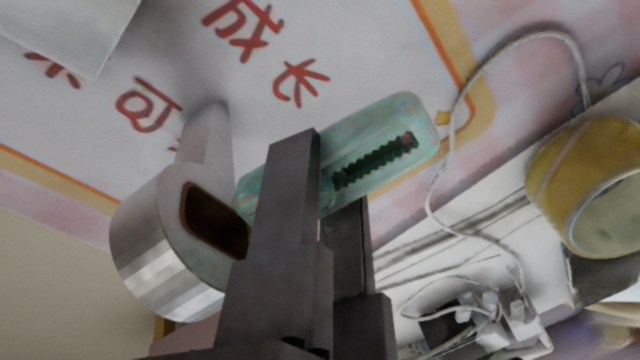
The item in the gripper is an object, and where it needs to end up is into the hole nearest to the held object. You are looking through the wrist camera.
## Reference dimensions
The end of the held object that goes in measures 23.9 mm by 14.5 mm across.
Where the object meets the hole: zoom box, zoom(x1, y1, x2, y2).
zoom(120, 0, 480, 360)
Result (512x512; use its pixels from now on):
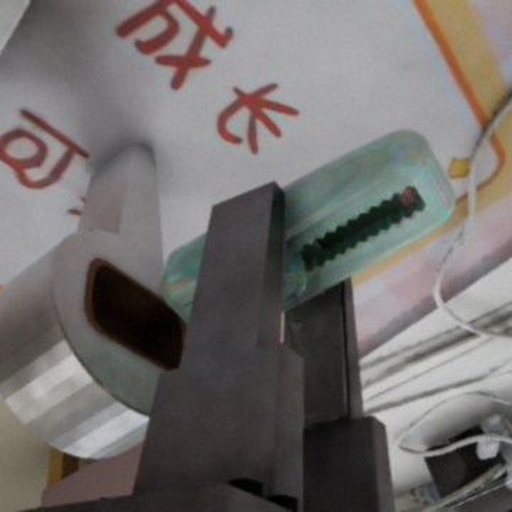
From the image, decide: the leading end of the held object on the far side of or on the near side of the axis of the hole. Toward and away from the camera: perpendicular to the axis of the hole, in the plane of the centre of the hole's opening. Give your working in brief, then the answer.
Leading end at (180, 305), hole at (140, 318)
Gap along the axis ≈ 7.5 mm
Pushed straight in, it lands at (158, 320)
Its miss has a component of 13.8 px to the far side
Scale that way ≈ 2.25 px/mm
Offset = 13.8 / 2.25 = 6.1 mm
Final answer: far side
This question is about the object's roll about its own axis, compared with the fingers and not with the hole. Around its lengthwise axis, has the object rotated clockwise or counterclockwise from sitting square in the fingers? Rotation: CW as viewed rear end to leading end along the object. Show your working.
Across its leading end, its midline runs from (156, 283) to (203, 326)
Square in the fingers, that would run from (156, 288) to (203, 321)
So it's rolled about 12° clockwise
Final answer: clockwise
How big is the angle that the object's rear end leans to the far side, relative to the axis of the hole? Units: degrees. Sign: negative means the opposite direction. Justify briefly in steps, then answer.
If it were straight, the object would be seen about 61° from end-on
It's seen about 60° from end-on
Its rear end leans 61 - 60 = 1° to the near side, so its leading end points to the far side
Final answer: -1
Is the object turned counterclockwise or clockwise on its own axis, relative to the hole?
clockwise
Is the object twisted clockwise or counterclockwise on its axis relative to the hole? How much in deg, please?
8° clockwise
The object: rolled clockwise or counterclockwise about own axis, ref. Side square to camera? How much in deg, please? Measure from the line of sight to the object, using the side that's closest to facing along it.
33° counterclockwise
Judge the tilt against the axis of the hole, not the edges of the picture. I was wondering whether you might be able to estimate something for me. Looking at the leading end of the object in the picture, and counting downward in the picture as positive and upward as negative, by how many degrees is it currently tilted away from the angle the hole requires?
-4°
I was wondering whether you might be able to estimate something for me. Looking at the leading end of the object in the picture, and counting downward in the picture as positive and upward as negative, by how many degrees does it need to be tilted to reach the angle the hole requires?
+4°
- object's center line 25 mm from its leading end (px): (264, 260)
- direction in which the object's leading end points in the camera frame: [-0.84, 0.45, 0.32]
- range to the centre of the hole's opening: 14.0 cm
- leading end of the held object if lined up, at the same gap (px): (163, 303)
